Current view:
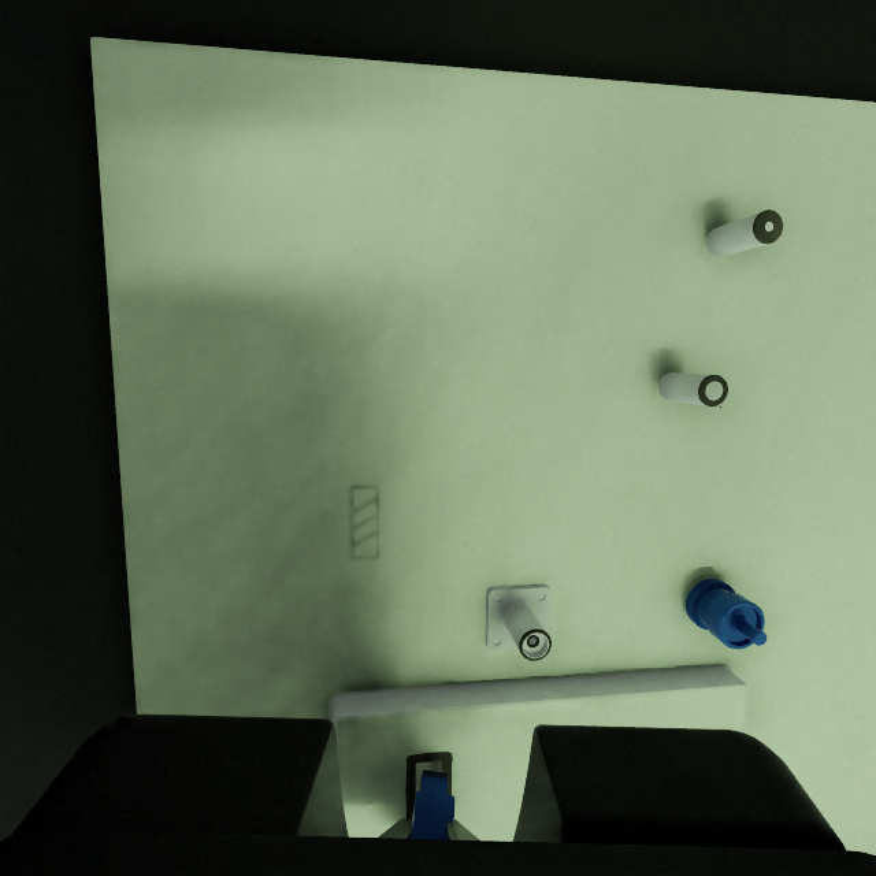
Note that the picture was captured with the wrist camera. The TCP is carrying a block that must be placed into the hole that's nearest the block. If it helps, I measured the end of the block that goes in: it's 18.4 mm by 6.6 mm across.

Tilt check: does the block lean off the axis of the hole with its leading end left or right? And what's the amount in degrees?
Right, 8.5°
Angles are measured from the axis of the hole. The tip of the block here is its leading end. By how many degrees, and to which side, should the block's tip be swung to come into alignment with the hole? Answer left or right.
8.5 degrees, left
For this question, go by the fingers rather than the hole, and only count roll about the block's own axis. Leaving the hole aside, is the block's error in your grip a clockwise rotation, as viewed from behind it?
Yes
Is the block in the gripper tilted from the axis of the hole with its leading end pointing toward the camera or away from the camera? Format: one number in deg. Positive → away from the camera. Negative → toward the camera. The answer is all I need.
+2.7
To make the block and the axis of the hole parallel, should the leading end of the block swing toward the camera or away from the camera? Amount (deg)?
Toward, 2.7°
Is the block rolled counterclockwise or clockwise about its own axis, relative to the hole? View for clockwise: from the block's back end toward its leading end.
Clockwise
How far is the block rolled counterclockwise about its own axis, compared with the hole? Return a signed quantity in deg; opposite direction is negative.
-7.7
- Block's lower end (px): (430, 803)
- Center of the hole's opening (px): (429, 794)
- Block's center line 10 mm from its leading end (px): (429, 834)
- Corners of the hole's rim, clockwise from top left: (415, 762), (443, 760), (442, 825), (415, 828)
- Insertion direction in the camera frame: [-0.14, -0.14, 0.98]
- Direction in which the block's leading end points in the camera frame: [0.01, -0.12, 0.99]
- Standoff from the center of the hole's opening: 3 mm
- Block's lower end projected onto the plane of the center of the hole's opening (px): (428, 794)
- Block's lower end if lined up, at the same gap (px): (430, 803)
